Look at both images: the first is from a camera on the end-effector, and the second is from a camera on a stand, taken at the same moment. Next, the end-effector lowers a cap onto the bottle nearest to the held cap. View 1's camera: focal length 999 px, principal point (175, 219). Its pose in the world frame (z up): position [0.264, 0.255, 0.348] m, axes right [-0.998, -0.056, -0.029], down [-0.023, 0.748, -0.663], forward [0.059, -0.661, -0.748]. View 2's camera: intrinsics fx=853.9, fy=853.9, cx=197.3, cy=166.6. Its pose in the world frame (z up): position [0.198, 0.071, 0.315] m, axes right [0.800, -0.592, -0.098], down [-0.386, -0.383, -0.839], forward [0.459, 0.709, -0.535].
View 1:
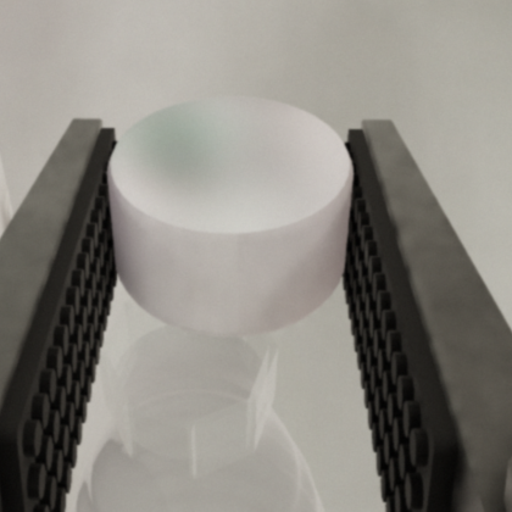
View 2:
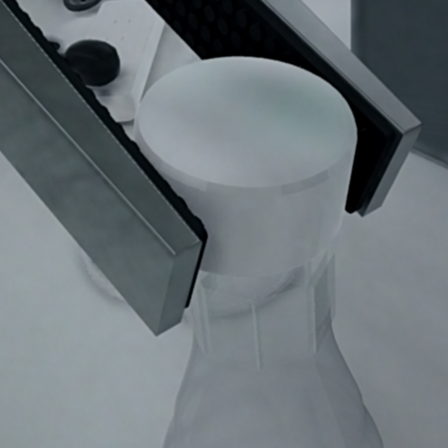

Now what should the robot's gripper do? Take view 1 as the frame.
Swing the cap's rear end 10° toward the camera, pivoting on its leading end. Move the cap 6.5 mm left and 4.7 mm toward the camera. Then guide it straight on.
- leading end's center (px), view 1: (229, 262)
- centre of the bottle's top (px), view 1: (186, 350)
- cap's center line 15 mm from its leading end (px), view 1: (229, 179)
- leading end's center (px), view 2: (239, 206)
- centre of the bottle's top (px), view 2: (255, 252)
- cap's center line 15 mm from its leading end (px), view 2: (244, 134)
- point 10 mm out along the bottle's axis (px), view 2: (252, 207)
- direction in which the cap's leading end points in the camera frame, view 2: [-0.02, 0.76, 0.65]
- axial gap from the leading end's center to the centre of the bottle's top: 15.9 mm
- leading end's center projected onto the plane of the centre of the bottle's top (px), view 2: (245, 281)
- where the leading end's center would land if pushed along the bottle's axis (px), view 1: (228, 326)

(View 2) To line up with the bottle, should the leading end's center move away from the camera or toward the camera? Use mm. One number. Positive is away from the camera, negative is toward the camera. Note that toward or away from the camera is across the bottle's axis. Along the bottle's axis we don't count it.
+7.7

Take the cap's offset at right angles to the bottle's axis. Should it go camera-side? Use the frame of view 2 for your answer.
No.
